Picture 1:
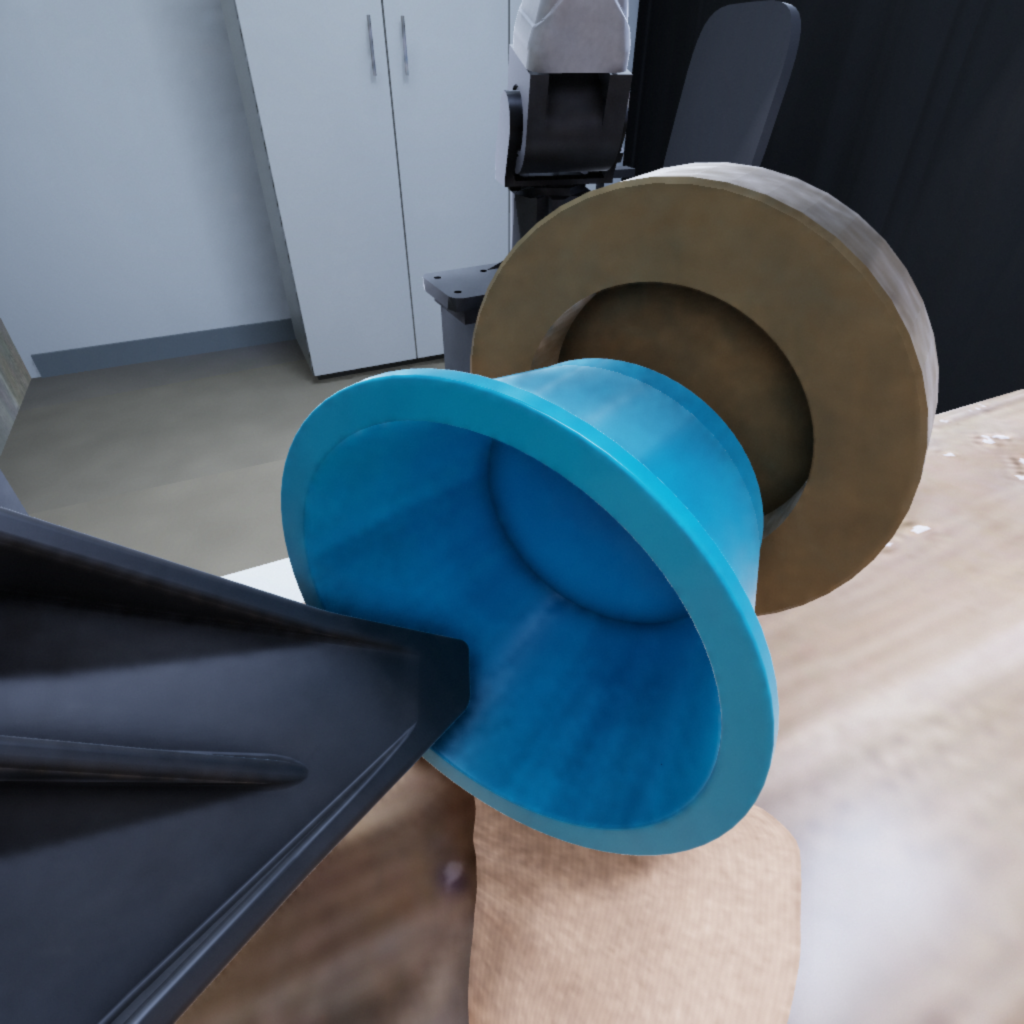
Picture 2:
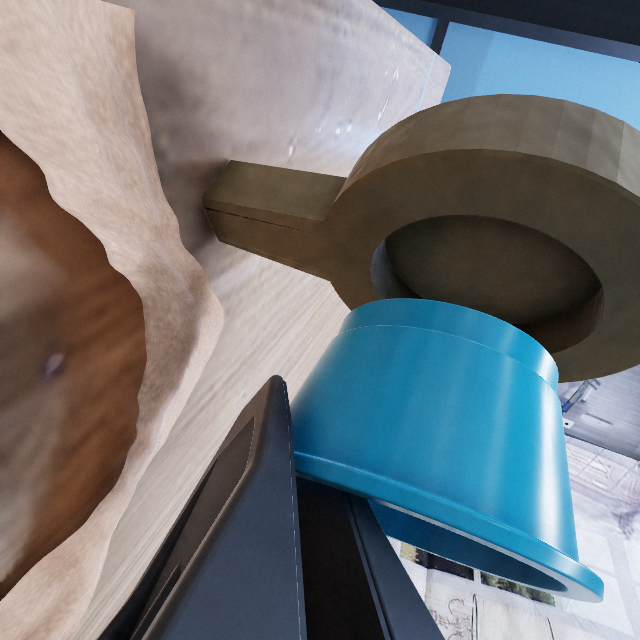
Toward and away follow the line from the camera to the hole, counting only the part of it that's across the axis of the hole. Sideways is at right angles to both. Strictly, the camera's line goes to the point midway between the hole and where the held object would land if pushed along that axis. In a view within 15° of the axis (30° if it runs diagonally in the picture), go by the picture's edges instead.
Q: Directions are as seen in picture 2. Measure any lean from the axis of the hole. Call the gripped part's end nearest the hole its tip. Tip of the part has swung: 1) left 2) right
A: 1
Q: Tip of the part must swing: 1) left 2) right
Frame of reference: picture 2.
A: 2
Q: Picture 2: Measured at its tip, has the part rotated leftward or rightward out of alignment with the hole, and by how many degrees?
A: Leftward, 3°
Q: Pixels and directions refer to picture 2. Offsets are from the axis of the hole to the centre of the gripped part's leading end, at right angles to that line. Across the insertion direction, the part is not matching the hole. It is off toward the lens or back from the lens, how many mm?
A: Back from the lens, 1 mm.
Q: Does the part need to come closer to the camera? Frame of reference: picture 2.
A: Yes.
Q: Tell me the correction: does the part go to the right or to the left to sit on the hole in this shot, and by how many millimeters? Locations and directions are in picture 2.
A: To the right, 4 millimeters
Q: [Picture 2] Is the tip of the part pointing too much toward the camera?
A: Yes
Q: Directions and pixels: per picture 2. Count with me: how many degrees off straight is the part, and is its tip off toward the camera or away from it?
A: 2 degrees, toward the camera.
